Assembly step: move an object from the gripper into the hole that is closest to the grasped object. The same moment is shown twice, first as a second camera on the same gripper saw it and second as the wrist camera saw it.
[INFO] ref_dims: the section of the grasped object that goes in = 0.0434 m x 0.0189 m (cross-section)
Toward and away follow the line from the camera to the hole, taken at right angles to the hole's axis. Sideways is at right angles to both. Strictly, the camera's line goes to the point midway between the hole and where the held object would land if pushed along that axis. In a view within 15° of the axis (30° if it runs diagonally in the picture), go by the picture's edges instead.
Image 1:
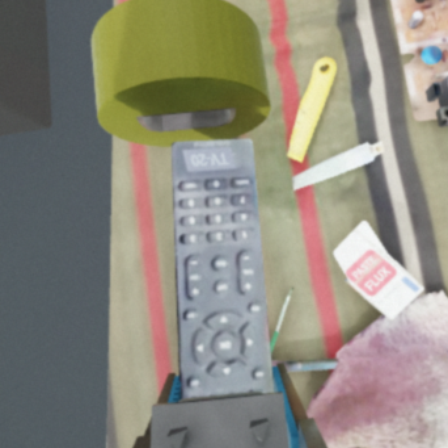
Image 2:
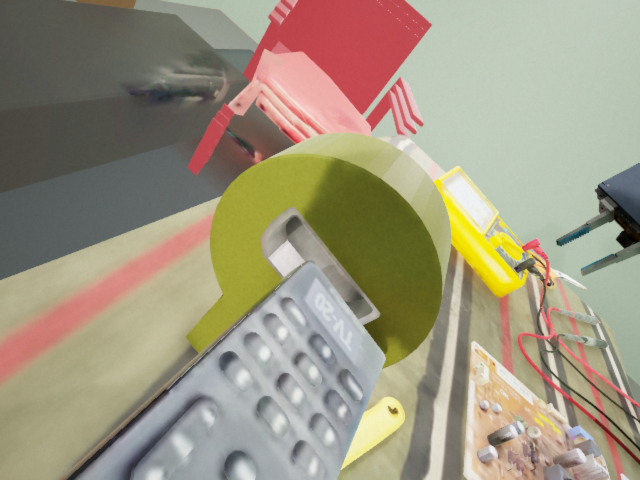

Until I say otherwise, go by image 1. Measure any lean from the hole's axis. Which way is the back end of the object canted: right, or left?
It's canted left.

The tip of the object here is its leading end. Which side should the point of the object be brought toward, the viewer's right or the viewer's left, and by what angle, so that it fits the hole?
The viewer's left, 3°

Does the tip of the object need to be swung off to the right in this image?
No.

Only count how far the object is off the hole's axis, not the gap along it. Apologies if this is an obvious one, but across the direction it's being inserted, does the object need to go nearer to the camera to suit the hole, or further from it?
further

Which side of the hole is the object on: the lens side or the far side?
the lens side

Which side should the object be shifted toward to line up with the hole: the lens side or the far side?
the far side

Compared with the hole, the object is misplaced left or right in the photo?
Right

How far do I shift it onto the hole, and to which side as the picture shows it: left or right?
11.6 mm to the left
